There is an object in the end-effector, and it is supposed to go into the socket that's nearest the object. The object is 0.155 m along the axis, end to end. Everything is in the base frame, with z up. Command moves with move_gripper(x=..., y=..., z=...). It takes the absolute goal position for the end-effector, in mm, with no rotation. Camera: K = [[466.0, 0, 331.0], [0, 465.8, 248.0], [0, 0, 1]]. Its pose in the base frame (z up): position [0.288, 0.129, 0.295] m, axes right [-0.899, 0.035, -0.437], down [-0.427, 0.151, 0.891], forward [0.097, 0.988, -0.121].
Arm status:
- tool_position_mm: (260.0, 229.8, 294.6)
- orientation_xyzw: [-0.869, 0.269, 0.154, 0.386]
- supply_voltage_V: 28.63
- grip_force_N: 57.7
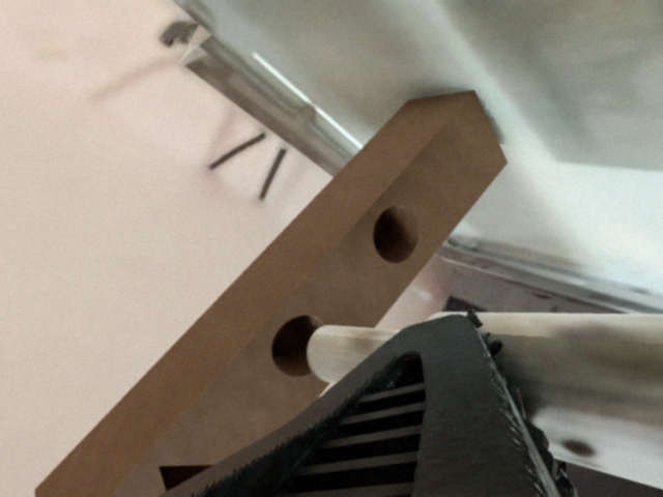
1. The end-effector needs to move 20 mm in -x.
move_gripper(x=240.0, y=229.8, z=294.6)
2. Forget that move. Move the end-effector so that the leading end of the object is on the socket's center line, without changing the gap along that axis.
move_gripper(x=253.6, y=235.2, z=298.8)
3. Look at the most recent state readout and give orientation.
[-0.869, 0.269, 0.154, 0.386]
